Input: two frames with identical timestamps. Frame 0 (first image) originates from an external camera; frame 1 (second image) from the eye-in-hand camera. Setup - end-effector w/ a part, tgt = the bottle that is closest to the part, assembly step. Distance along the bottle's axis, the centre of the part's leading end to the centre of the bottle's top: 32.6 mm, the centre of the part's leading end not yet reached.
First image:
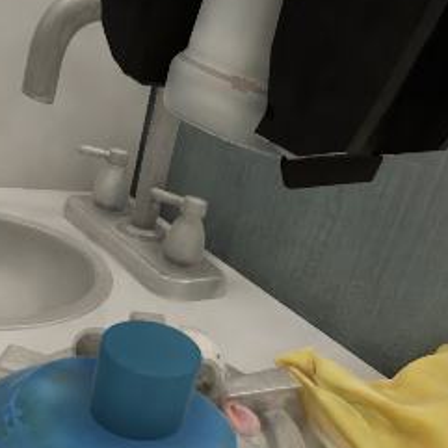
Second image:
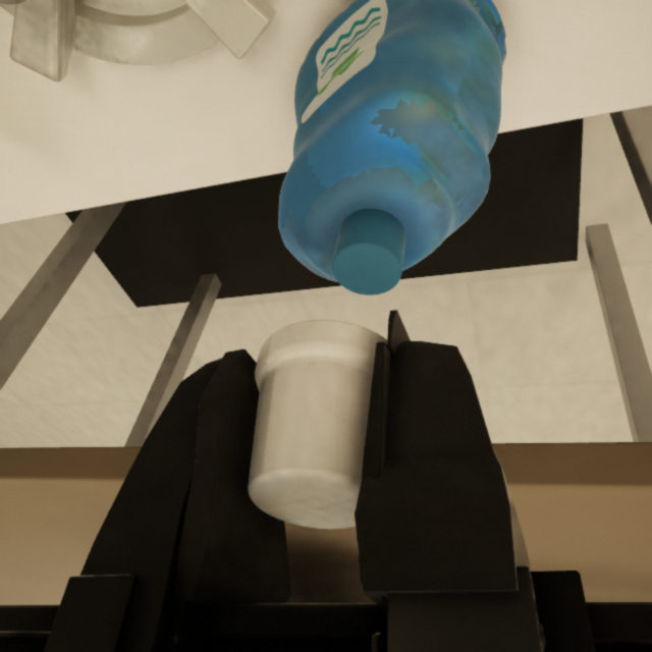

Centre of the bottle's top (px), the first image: x=153, y=344
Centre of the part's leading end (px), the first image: x=252, y=131
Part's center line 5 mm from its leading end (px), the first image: x=264, y=93
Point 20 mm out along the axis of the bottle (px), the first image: x=185, y=220
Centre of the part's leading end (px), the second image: x=331, y=367
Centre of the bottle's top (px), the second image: x=366, y=271
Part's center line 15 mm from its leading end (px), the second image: x=321, y=446
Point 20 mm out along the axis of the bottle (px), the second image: x=354, y=341
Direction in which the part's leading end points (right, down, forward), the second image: [0.11, -0.74, 0.66]
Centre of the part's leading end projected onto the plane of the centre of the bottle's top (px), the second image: x=355, y=243
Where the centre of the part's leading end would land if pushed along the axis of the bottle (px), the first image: x=193, y=336
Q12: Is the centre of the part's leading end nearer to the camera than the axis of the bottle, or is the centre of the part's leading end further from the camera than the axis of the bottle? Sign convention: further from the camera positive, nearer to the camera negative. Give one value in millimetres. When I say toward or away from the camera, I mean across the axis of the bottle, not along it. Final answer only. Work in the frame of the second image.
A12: -7.3
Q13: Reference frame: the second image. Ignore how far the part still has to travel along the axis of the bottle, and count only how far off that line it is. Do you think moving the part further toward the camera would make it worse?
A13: Yes
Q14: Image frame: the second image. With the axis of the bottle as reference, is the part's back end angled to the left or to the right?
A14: Right
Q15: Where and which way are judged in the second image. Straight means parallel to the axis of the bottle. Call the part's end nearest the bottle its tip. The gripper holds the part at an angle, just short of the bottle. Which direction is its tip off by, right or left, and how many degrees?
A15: Left, 3 degrees
